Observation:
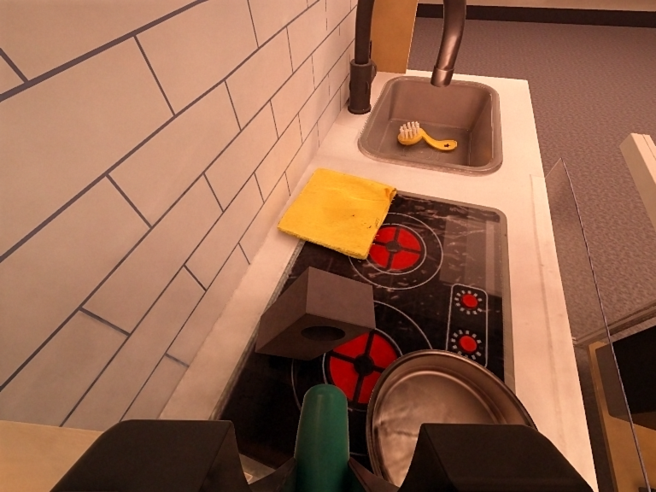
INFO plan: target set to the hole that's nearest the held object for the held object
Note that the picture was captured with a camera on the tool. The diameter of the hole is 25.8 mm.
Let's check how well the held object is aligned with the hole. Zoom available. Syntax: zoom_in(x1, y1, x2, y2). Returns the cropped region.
zoom_in(190, 210, 470, 490)
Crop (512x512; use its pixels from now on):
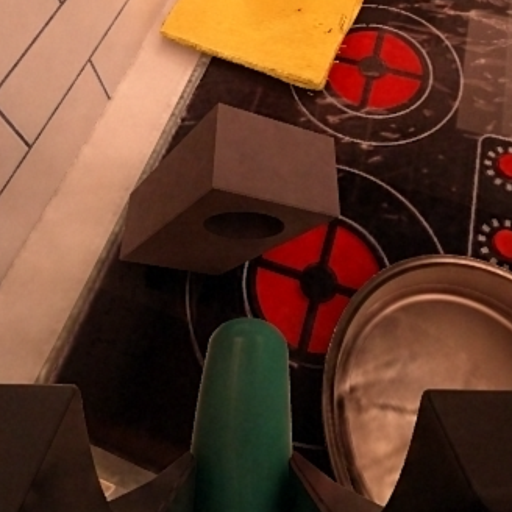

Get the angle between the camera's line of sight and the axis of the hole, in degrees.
71

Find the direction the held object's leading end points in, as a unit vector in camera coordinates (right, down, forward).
[0.03, -0.75, 0.66]

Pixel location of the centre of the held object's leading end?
[248, 320]

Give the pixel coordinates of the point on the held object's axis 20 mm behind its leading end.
[246, 401]

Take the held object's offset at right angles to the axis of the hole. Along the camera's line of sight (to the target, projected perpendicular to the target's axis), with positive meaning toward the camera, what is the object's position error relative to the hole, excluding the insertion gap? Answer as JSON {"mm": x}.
{"mm": -5.2}

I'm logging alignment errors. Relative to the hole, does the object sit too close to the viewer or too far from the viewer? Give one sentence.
It sits too far from the viewer.

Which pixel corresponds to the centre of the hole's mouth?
[243, 226]

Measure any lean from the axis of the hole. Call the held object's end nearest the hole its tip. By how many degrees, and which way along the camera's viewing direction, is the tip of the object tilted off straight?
5° away from the camera

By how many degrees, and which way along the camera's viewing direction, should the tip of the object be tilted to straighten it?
5° toward the camera
